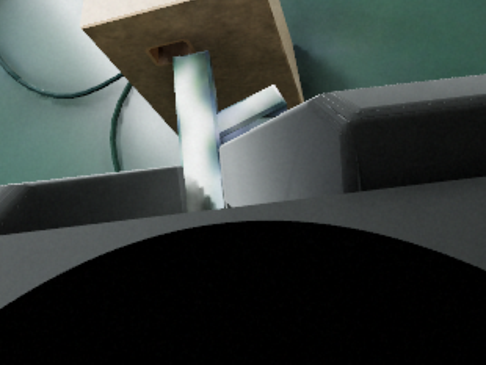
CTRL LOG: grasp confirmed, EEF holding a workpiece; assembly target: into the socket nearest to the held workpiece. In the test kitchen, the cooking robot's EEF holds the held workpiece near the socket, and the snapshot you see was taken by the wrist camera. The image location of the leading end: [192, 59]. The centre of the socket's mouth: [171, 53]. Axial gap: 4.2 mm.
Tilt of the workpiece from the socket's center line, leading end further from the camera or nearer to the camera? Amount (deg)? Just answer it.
1 degree nearer
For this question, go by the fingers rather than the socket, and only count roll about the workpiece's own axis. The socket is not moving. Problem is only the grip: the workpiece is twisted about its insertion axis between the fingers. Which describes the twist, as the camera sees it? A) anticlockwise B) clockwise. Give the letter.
A
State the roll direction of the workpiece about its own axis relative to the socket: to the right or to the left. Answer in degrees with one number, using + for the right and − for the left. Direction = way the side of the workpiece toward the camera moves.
8
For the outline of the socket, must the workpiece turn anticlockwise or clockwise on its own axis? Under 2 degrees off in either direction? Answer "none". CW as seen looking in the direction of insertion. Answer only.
anticlockwise
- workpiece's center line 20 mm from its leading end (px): [195, 131]
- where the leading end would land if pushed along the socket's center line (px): [192, 45]
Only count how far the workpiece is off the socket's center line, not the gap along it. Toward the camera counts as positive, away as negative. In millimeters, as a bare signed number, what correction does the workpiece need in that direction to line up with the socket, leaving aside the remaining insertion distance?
-3.0
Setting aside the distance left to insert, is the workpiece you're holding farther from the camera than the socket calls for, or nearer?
Nearer
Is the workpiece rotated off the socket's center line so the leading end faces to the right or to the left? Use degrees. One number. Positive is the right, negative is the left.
0
